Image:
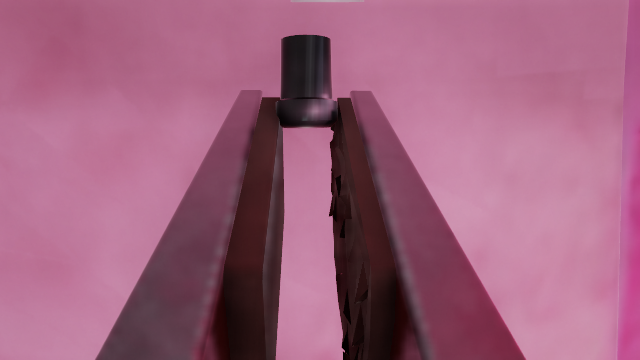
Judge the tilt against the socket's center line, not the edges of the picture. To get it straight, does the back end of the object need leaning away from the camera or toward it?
Away from the camera

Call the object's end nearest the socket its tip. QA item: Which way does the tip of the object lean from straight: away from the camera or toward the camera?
The tip leans 17° away from the camera.

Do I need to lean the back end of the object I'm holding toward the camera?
No.

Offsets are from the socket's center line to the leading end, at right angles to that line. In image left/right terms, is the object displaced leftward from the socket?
Yes
